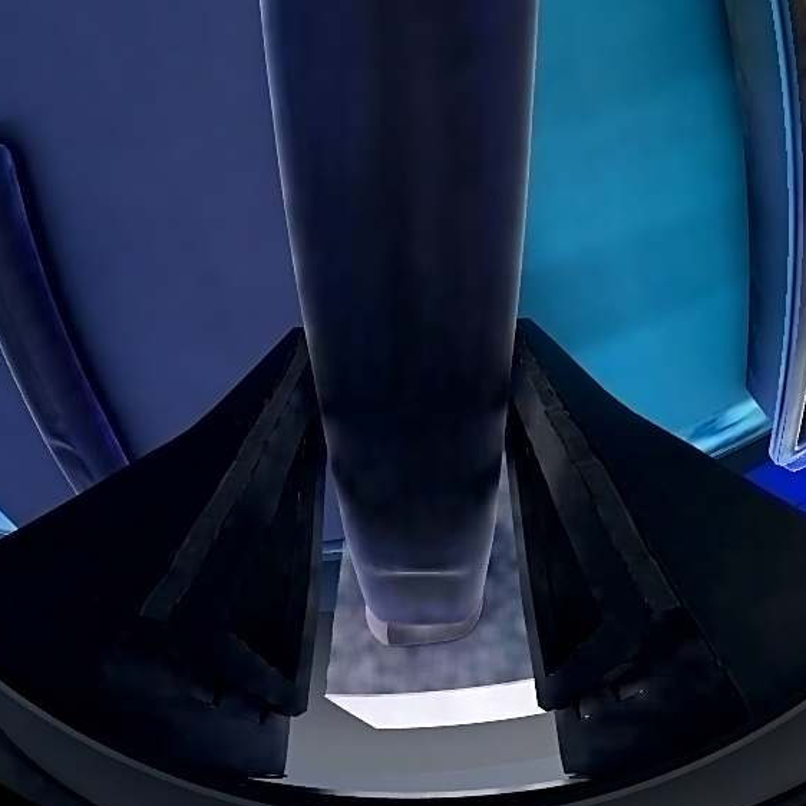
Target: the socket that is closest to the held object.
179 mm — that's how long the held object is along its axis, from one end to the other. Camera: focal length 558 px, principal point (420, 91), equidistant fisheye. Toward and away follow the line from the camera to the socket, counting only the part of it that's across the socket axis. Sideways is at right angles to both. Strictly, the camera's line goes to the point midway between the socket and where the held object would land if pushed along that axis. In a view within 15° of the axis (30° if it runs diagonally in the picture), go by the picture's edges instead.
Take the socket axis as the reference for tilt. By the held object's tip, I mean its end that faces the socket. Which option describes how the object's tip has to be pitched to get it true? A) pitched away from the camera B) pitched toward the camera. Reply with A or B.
B
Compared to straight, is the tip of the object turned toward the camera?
No
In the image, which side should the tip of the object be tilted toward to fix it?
Right
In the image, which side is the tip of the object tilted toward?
Left
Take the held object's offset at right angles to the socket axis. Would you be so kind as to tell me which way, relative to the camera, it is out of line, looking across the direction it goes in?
Away from the camera
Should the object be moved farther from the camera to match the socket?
No
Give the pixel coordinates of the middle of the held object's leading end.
(422, 583)
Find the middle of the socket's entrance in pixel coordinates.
(423, 601)
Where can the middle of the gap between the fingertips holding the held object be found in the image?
(413, 352)
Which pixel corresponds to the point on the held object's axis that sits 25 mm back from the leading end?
(420, 549)
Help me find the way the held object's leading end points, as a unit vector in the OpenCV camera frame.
[0.02, 0.95, 0.31]
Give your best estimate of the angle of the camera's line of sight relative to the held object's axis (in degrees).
21
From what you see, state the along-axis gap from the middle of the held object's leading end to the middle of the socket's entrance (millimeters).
6
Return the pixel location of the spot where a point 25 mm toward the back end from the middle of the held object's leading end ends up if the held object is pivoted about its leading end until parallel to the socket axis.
(394, 541)
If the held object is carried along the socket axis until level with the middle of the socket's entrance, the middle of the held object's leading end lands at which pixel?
(428, 592)
